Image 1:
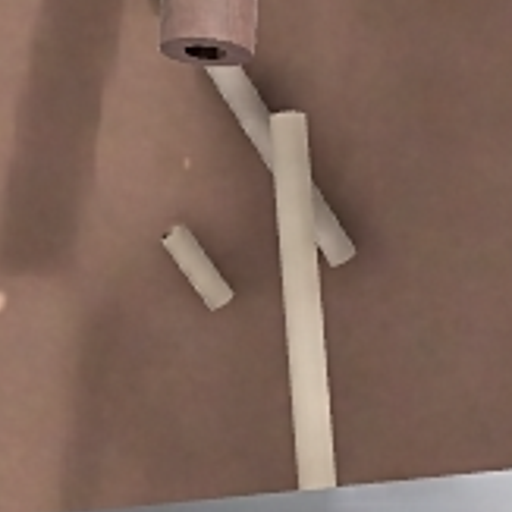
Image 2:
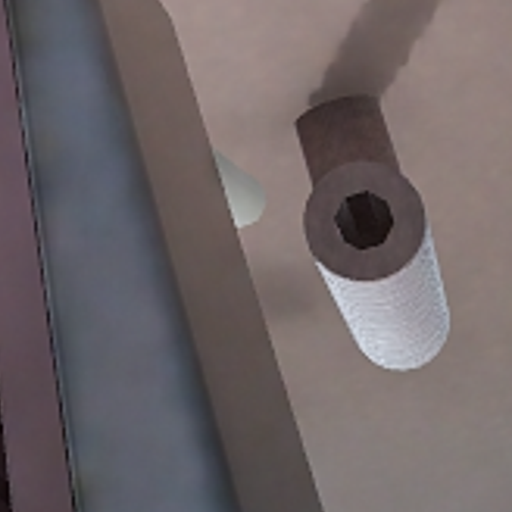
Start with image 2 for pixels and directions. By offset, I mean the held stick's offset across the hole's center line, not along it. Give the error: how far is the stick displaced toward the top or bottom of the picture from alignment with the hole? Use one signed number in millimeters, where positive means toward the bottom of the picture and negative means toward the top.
-0.7 mm

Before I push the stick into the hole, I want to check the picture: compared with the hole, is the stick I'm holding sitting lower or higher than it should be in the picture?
higher

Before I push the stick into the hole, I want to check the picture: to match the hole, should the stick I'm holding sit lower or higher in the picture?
lower

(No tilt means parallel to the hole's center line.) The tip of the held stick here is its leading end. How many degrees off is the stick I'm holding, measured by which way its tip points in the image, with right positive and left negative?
7°

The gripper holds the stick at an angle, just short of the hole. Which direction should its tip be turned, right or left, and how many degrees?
Left, 7 degrees

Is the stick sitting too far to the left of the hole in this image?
Yes
